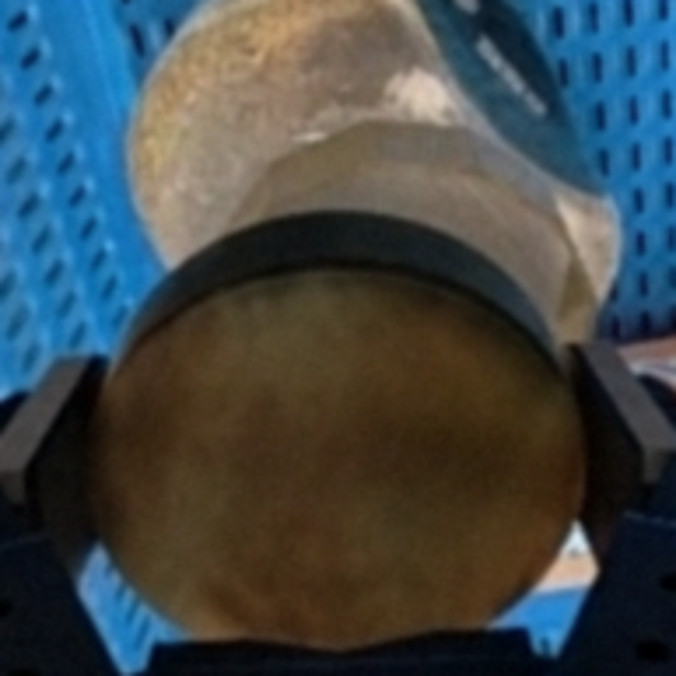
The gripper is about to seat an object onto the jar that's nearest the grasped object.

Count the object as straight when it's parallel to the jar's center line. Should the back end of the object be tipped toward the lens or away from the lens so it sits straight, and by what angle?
Away from the lens, 4.9°
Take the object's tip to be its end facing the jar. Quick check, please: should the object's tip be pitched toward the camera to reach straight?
Yes
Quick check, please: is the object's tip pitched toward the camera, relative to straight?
No
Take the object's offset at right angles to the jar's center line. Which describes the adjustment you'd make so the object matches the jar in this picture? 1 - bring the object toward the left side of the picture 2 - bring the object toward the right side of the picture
2
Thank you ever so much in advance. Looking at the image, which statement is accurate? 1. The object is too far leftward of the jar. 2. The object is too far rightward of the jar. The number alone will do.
1
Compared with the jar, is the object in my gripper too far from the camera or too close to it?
It's too far from the camera.
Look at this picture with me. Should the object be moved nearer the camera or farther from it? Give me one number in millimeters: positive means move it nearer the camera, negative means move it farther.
+7.1 mm
